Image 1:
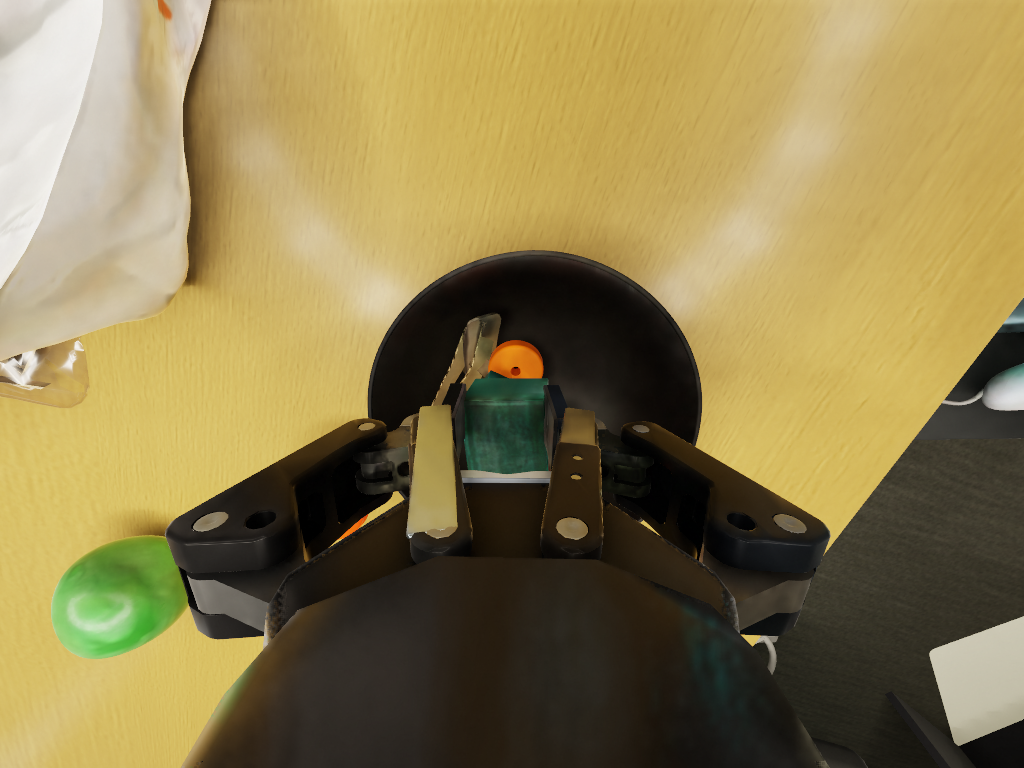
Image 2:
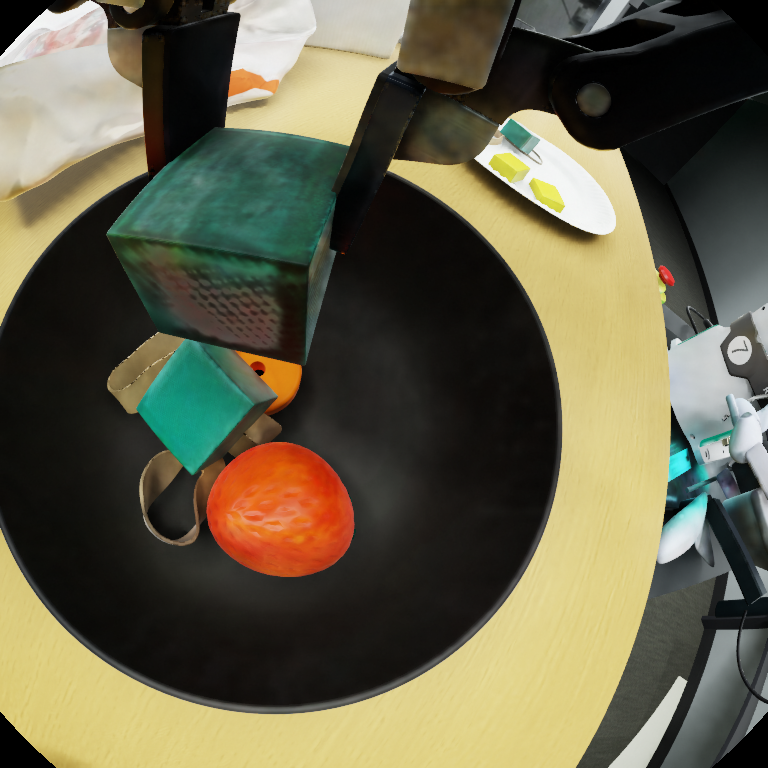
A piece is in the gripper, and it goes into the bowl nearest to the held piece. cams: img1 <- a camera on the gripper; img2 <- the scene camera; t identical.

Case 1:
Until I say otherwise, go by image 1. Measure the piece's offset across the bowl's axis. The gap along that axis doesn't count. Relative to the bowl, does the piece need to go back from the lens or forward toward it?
Back from the lens, 9 mm.
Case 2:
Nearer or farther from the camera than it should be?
nearer
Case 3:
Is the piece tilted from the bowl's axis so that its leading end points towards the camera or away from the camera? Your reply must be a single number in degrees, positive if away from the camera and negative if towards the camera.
1
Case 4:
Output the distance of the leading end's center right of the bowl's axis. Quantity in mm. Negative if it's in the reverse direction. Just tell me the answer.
-9
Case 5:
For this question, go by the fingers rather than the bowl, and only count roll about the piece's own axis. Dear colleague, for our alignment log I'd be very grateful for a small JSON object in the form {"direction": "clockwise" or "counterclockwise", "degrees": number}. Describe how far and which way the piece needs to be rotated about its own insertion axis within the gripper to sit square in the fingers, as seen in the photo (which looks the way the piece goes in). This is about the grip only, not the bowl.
{"direction": "clockwise", "degrees": 5}
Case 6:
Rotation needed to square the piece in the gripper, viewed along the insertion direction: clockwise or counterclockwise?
Clockwise
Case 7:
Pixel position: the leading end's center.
[514, 414]
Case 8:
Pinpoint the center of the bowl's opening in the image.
[530, 426]
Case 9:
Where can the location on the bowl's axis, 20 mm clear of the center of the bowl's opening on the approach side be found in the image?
[530, 446]
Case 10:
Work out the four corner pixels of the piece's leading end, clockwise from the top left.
[475, 378], [548, 376], [551, 448], [482, 449]
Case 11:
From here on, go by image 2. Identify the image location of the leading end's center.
[253, 281]
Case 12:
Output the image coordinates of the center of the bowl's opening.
[270, 333]
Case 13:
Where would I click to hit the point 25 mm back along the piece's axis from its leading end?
[247, 196]
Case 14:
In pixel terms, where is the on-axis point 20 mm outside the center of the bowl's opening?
[271, 280]
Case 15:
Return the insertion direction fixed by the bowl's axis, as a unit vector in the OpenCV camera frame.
[-0.29, 0.37, 0.88]
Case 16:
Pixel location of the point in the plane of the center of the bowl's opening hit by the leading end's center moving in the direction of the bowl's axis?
[253, 293]
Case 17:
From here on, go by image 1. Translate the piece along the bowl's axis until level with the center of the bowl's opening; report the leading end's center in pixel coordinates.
[514, 409]
